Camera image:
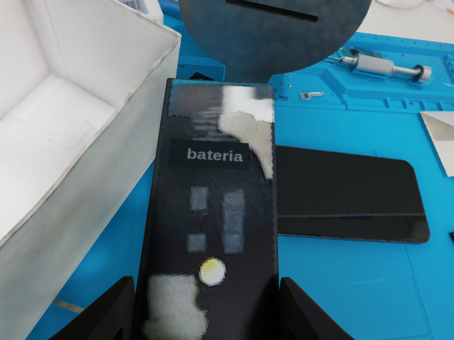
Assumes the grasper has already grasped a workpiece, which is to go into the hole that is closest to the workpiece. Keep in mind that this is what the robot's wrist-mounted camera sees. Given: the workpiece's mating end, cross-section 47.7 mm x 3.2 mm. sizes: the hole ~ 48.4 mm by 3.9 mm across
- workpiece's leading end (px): (220, 82)
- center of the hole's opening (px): (272, 10)
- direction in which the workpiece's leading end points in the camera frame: [0.04, -0.91, 0.41]
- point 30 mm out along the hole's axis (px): (273, 55)
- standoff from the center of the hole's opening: 45.9 mm
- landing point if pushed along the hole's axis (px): (226, 10)
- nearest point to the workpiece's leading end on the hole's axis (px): (273, 82)
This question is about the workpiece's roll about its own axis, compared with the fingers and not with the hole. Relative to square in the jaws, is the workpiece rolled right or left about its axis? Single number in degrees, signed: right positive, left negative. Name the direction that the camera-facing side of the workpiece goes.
1
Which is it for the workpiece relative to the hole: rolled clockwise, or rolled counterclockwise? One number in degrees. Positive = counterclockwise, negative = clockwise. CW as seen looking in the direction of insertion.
8
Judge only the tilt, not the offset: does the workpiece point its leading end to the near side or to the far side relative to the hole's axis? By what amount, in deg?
near side, 1°
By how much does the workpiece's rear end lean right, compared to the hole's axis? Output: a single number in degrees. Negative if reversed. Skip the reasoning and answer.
1
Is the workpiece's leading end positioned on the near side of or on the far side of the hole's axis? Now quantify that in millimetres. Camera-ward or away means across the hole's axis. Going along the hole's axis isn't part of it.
far side, 0.6 mm
